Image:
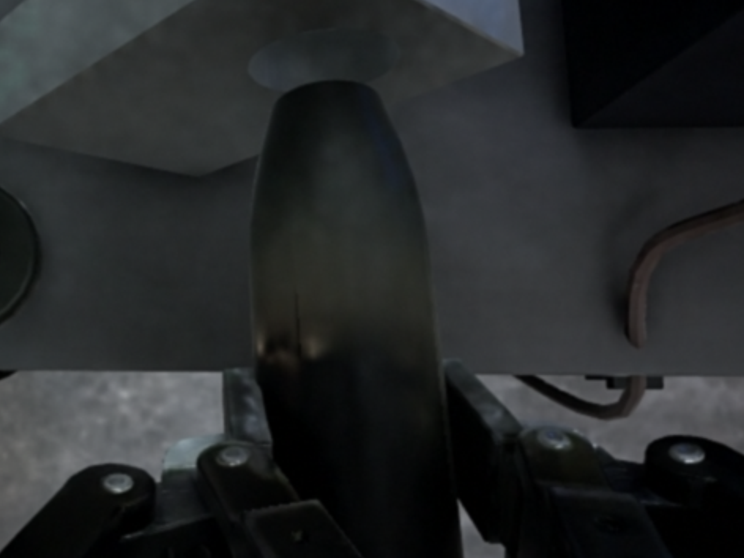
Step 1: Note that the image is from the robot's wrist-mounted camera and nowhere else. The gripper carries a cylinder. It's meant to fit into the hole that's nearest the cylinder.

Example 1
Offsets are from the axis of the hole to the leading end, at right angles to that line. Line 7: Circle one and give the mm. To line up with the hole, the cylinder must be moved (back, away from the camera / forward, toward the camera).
Forward, toward the camera, 2.0 mm
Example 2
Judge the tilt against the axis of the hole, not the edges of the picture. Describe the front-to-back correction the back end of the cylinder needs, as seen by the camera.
Leaning away from the camera
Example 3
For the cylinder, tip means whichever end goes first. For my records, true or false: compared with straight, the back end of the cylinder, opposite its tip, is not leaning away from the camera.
True
